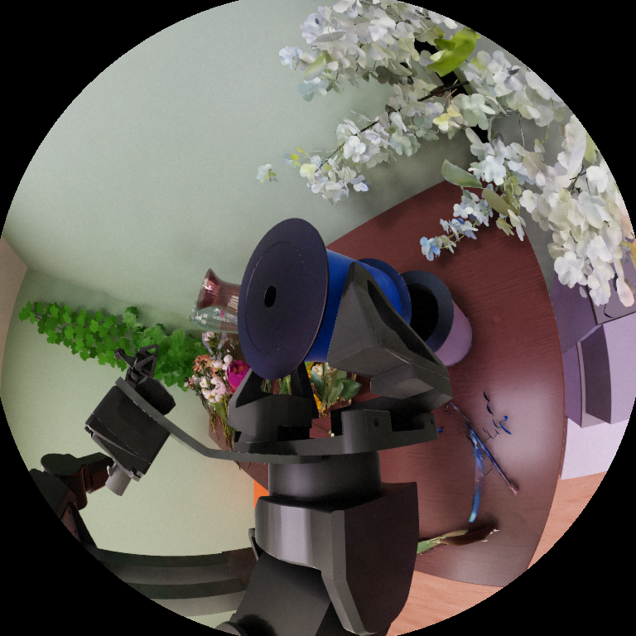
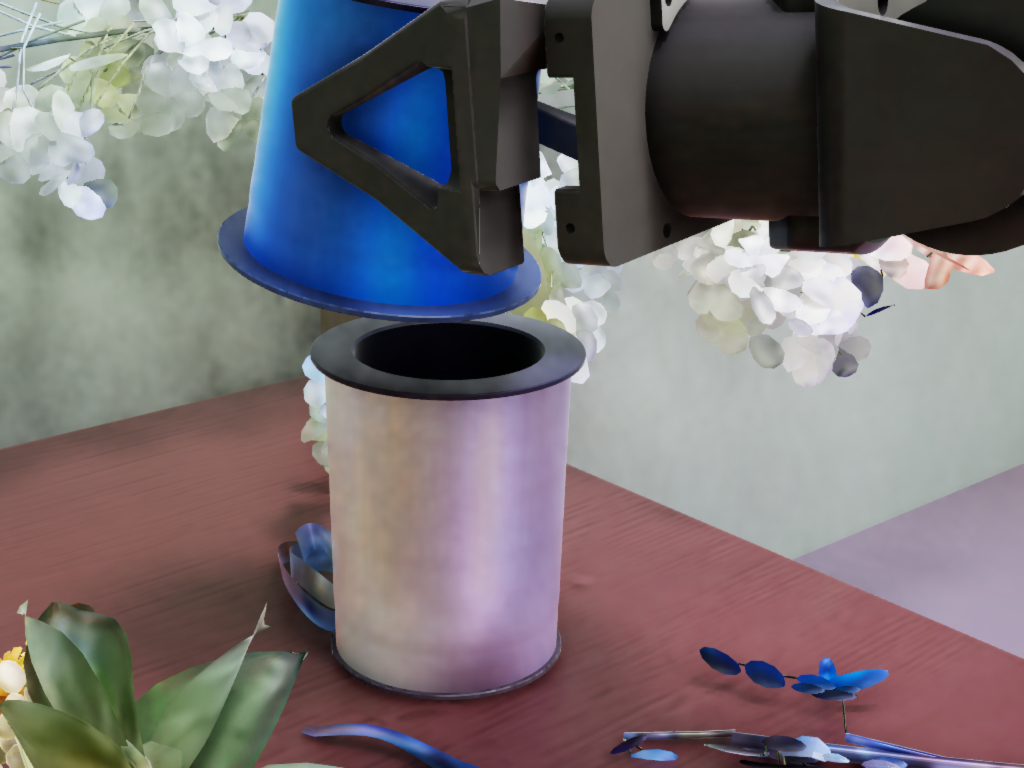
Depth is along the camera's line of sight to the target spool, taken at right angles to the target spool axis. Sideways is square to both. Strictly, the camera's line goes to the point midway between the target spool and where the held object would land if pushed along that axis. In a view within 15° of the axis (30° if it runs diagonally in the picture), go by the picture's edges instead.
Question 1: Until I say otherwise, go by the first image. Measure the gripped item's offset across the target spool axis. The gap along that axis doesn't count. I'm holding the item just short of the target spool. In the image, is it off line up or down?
down

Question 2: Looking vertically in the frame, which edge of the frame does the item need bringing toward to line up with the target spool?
The top edge

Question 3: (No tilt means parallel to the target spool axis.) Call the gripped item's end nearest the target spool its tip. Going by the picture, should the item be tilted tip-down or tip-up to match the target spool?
tip-down

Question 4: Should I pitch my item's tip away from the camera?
No.

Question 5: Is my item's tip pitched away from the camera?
Yes.

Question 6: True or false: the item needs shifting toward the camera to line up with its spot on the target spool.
True

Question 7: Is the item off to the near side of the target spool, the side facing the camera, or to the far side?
far

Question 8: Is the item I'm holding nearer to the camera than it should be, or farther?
It's farther than it should be.
